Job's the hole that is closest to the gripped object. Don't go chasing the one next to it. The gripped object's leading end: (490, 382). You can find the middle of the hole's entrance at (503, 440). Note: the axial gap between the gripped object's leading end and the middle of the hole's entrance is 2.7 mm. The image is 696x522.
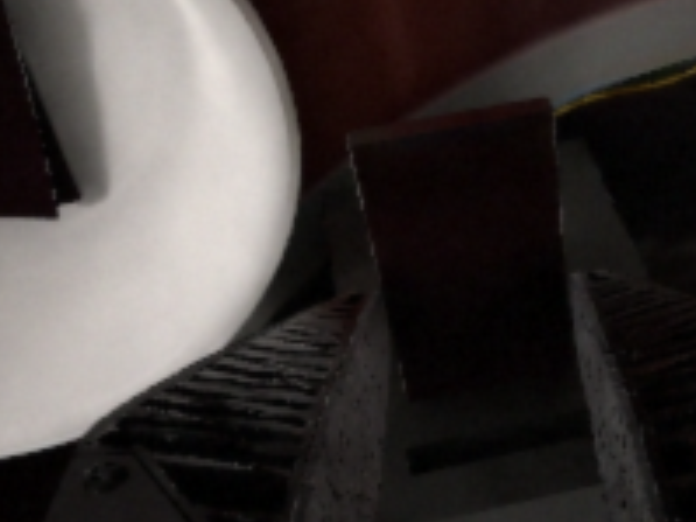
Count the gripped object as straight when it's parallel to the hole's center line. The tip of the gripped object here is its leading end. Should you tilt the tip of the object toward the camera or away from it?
toward
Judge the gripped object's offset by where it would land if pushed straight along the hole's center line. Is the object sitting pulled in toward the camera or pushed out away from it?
Pushed out away from the camera, 9.4 mm.
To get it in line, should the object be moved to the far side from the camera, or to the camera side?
To the camera side, 9.4 mm.
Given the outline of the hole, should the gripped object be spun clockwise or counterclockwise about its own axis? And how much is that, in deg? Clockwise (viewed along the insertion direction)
counterclockwise, 3°
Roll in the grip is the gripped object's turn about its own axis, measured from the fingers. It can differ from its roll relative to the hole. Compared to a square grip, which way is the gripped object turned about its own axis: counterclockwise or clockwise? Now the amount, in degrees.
counterclockwise, 7°
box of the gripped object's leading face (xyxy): [406, 359, 574, 405]
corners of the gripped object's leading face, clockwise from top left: (406, 392), (571, 359), (574, 372), (408, 405)
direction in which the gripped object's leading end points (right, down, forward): [0.08, 0.71, 0.70]
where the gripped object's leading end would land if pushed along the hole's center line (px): (491, 394)
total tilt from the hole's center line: 9°
